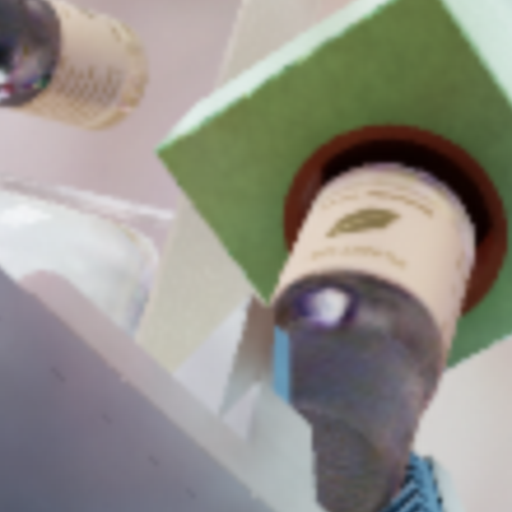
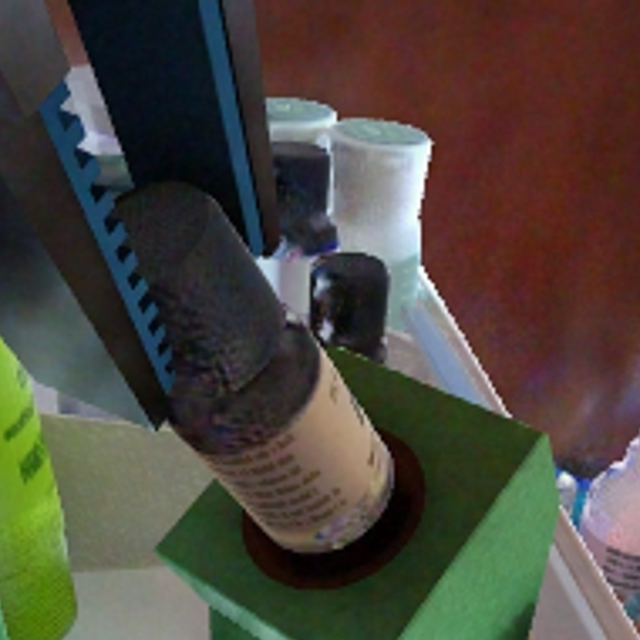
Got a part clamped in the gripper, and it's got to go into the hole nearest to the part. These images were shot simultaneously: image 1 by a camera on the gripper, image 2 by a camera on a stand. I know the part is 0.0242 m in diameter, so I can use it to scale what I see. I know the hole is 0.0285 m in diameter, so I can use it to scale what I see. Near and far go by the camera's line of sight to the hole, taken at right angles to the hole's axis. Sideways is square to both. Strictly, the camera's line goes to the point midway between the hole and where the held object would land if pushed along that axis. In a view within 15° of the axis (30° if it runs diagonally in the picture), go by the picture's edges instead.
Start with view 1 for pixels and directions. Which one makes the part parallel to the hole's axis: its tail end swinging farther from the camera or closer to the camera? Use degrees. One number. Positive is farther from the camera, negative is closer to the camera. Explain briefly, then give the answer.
Leading end at (391, 237)
50 mm back along its center line: (320, 438)
If it were straight, that would be at (321, 413)
The difference has a component of 23.9 px farther from the camera
At about 7.42 px/mm, that's 23.9 / 7.42 = 3.2 mm
Its tail end leans asin(3.2 / 50) = 4° that way, so its leading end points closer to the camera
=> -4
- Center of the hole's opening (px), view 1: (394, 231)
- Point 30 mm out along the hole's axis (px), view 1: (357, 324)
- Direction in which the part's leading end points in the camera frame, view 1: [0.20, -0.36, 0.91]
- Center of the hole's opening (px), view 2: (331, 502)
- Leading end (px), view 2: (328, 492)
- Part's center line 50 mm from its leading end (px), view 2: (171, 286)
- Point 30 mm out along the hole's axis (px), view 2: (265, 394)
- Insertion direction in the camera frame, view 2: [0.23, 0.53, 0.82]
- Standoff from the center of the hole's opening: 3.1 mm
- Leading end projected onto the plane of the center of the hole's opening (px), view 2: (334, 501)
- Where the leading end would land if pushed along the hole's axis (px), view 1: (394, 228)
